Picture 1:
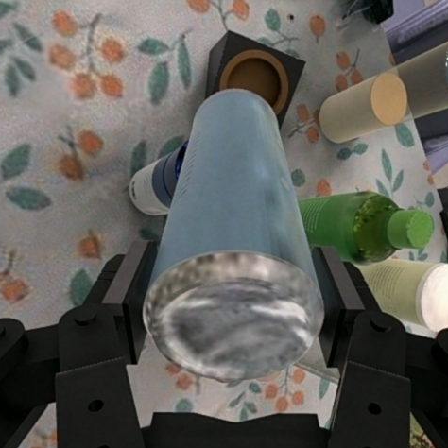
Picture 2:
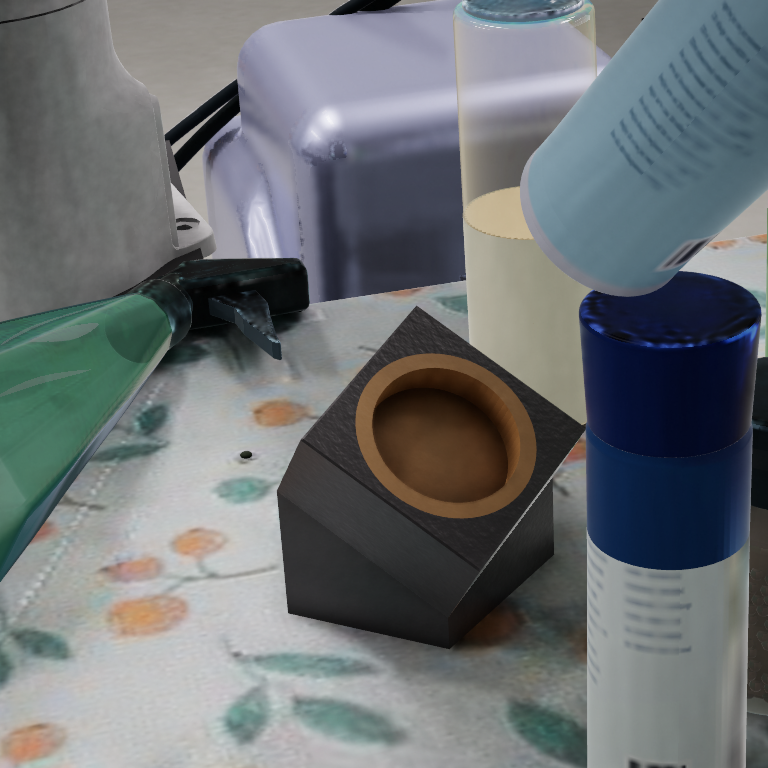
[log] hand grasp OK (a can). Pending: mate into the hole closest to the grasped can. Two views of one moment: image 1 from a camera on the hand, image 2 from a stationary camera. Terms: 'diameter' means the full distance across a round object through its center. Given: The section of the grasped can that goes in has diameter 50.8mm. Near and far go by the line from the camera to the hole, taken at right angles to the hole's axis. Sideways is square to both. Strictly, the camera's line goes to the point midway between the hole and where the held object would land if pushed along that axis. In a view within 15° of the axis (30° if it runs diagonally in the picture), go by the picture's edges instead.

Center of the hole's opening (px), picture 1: (254, 89)
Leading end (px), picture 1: (235, 134)
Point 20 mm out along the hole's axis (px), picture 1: (255, 92)
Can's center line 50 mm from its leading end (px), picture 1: (235, 174)
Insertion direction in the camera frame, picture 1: [-0.04, -0.56, 0.83]
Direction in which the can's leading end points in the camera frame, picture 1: [-0.02, -0.67, 0.74]
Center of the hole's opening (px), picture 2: (446, 434)
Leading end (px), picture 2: (603, 215)
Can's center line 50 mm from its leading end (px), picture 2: (697, 114)
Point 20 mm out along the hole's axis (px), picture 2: (464, 404)
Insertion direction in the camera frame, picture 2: [-0.26, 0.51, 0.82]
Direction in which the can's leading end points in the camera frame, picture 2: [-0.39, 0.44, 0.81]
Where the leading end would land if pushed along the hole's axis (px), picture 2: (441, 482)
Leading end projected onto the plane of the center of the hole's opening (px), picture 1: (233, 92)
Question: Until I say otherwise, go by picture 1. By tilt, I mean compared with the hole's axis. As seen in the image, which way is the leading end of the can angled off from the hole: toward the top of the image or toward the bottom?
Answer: top
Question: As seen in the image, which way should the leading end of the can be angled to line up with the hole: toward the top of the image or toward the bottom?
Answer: bottom
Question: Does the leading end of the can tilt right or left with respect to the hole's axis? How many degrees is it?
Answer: Right, 1°
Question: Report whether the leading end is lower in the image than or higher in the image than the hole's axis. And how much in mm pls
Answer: Lower, 2.6 mm
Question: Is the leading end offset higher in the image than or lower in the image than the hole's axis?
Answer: Lower
